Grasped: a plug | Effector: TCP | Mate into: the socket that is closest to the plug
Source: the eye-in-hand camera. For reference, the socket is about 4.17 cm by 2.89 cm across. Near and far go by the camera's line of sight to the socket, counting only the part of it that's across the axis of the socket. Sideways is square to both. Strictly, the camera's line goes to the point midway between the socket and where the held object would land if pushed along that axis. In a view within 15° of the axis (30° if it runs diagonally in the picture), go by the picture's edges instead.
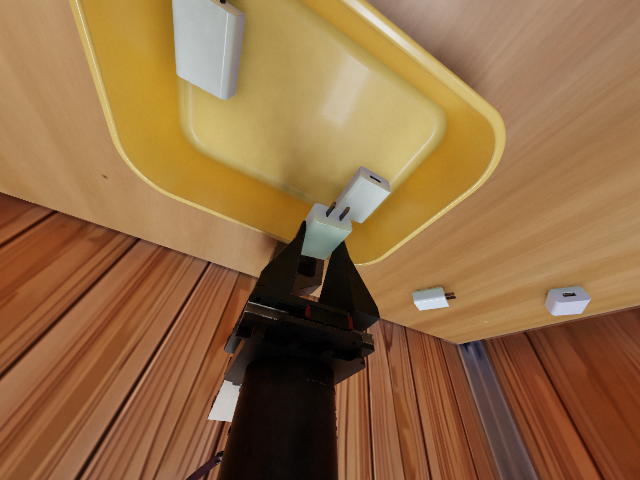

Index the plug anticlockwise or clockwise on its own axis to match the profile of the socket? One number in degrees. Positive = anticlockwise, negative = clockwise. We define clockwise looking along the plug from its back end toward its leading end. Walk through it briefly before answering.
Across its leading end, its midline runs from (293, 243) to (326, 251)
Matched to the socket, that would run from (294, 240) to (326, 253)
So it's rolled about 10° anticlockwise
Answer: -10
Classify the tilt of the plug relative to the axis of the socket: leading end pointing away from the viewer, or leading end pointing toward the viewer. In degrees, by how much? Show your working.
If it were straight, the plug would be seen about 42° from end-on
It's seen about 42° from end-on
Its back end leans 42 - 42 = 0°
Answer: 0 deg
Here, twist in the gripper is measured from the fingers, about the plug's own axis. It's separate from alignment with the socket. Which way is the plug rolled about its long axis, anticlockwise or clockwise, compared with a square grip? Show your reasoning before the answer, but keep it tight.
Across its leading end, its midline runs from (293, 243) to (326, 251)
Square in the fingers, that would run from (294, 241) to (326, 253)
So it's rolled about 8° anticlockwise
Answer: anticlockwise
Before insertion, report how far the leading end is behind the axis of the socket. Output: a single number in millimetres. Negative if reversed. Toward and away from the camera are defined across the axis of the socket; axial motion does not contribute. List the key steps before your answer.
Leading end at (310, 247), socket at (299, 262)
Gap along the axis ≈ 37.2 mm
Pushed straight in, it lands at (297, 264)
Its miss has a component of 3.5 px toward the viewer
Scale that way ≈ 0.71 px/mm
Offset = 3.5 / 0.71 = 4.9 mm
Answer: -4.9
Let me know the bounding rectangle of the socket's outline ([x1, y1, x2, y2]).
[279, 246, 317, 278]
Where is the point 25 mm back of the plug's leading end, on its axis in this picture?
(321, 233)
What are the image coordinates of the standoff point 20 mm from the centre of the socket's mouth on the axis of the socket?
(306, 253)
